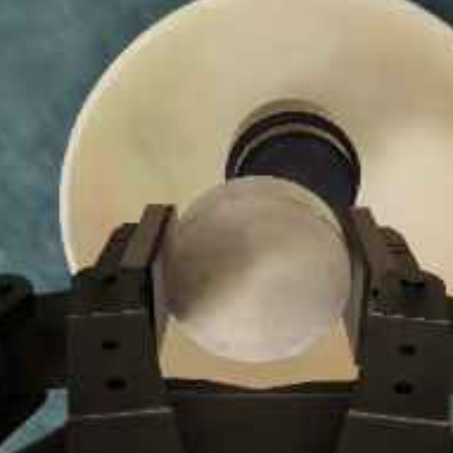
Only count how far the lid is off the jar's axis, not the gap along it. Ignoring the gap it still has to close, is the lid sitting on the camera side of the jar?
No

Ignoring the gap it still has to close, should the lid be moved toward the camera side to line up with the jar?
Yes

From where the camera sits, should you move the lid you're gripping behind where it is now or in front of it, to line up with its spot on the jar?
In front

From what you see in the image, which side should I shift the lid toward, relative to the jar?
The right

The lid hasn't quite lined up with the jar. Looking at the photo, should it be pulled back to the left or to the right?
It should be pulled back to the right.
